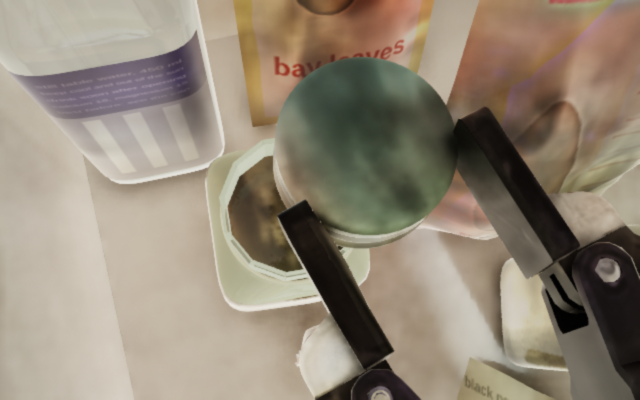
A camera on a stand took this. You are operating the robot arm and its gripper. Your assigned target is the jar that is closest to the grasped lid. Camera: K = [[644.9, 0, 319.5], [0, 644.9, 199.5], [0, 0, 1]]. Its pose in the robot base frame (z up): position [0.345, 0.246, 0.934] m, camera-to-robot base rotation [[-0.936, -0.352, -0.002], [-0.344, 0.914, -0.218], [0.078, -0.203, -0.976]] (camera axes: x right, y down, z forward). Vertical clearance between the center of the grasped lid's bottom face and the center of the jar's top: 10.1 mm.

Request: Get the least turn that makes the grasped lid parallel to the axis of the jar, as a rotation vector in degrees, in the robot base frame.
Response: [-1, -1, 0]
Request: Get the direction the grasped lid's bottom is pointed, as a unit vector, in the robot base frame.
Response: [-0.02, 0.02, -1.00]
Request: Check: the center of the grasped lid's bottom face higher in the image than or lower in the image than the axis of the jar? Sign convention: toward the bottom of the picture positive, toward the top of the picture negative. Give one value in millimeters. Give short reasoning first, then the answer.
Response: Bottom at [358, 162], jar at [292, 204]
Gap along the axis ≈ 10.1 mm
Pushed straight on, it lands at [353, 171]
Its miss has a component of 33.4 px toward the top of the picture
Scale that way ≈ 3.6 px/mm
Offset = 33.4 / 3.6 = 9.3 mm
=> -9.3
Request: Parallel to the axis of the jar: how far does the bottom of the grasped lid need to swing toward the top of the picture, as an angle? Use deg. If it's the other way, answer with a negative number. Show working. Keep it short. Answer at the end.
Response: Bottom at [358, 162]
10 mm back along its center line: [363, 150]
If it were straight, that would be at [363, 151]
The difference has a component of 1.0 px toward the top of the picture
At about 3.97 px/mm, that's 1.0 / 3.97 = 0.3 mm
Its rear end leans asin(0.3 / 10) = 2° that way, so its bottom points toward the bottom of the picture
=> 2
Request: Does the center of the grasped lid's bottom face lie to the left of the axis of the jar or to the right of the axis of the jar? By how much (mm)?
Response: 16.5 mm right
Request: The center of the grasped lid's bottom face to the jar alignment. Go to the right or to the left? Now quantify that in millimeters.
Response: 16.5 mm left
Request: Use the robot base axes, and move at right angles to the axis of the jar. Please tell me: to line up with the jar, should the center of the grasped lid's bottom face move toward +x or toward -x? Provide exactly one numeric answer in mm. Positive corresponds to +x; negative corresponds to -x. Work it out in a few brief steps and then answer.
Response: Move to the right ≈ -16.5 mm, along [-0.94, -0.34, 0.00]
Move toward the bottom of the picture ≈ 9.3 mm, along [-0.34, 0.94, 0.00]
x: -16.5 × -0.94 + 9.3 × -0.34 = 12.3 mm
=> 12.3
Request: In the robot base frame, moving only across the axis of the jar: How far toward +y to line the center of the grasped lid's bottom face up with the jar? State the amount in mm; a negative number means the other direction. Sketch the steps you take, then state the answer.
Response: Move to the right ≈ -16.5 mm, along [-0.94, -0.34, 0.00]
Move toward the bottom of the picture ≈ 9.3 mm, along [-0.34, 0.94, 0.00]
y: -16.5 × -0.34 + 9.3 × 0.94 = 14.4 mm
=> 14.4
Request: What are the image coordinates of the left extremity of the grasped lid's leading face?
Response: [270, 160]
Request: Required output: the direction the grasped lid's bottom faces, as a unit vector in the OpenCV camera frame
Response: [-0.06, 0.23, 0.97]
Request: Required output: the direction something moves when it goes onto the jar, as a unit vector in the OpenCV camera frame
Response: [-0.08, 0.20, 0.98]
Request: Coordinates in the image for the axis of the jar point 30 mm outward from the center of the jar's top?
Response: [297, 177]
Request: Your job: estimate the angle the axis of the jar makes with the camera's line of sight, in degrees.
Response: 12
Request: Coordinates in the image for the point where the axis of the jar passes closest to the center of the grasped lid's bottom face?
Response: [293, 196]
